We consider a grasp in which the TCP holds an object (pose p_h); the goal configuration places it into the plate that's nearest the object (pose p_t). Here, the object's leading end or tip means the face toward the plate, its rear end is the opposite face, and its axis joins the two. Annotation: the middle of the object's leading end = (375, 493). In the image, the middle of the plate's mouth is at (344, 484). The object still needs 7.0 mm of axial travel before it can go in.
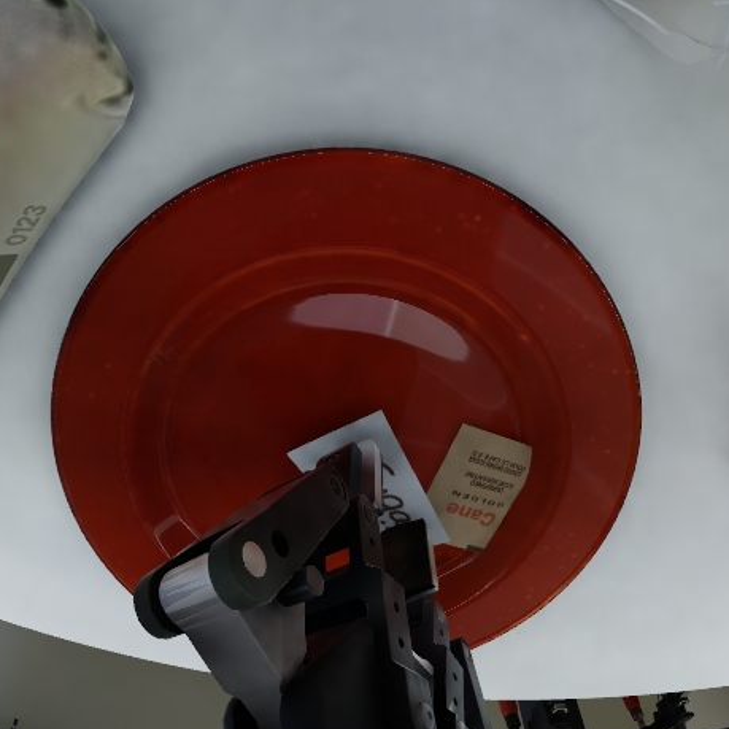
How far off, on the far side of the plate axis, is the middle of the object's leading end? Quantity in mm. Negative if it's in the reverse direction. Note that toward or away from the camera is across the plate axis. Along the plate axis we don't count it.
0

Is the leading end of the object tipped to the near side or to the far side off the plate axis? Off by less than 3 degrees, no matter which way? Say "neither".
Near side

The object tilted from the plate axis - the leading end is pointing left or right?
Right

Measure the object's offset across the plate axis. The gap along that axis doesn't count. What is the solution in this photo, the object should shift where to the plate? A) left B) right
A

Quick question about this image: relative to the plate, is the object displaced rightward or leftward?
It's displaced rightward.
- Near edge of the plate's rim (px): (337, 155)
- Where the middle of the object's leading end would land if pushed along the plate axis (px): (374, 483)
